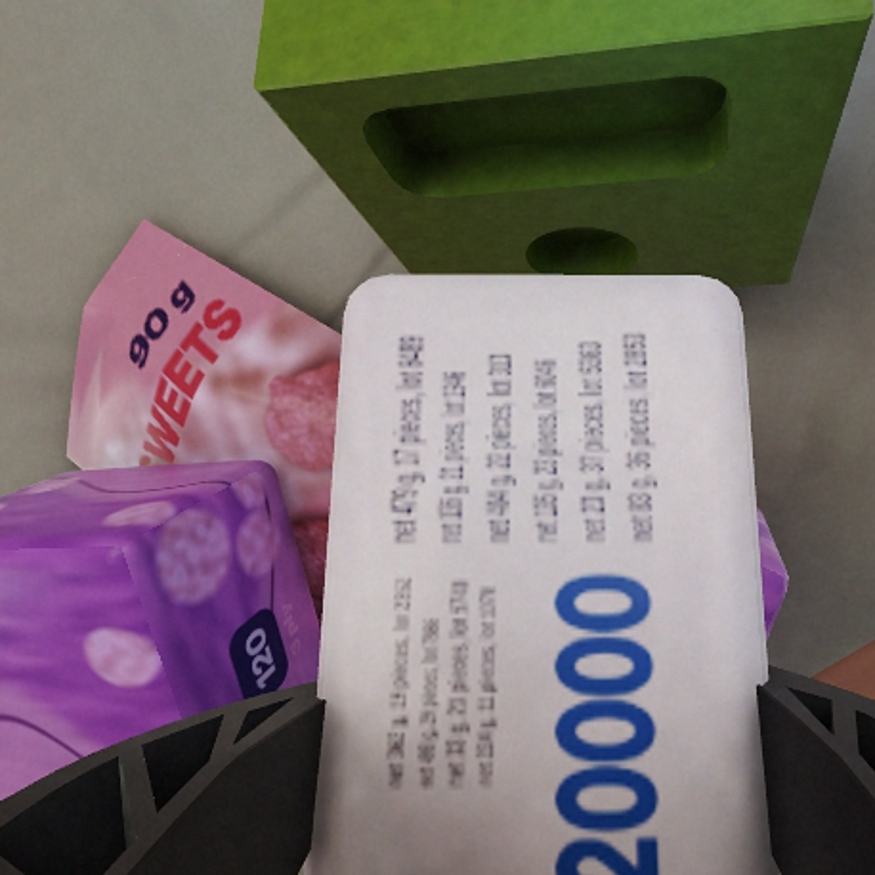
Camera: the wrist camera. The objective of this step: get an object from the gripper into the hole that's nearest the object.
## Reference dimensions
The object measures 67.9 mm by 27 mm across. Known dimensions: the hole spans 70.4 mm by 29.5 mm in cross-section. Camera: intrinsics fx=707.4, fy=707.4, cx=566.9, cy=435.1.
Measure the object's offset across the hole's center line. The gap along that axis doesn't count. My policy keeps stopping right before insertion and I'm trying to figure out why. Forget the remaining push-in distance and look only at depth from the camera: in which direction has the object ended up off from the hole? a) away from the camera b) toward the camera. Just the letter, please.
b
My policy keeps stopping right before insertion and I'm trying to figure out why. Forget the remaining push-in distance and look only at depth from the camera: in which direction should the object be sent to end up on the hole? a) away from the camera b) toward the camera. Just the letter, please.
a
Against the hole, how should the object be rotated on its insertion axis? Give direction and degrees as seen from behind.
Anticlockwise 11°
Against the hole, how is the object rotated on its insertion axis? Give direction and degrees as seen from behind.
Clockwise 11°
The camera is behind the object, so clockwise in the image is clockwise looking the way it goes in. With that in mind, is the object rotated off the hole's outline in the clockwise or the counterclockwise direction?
It's rotated off in the clockwise direction.
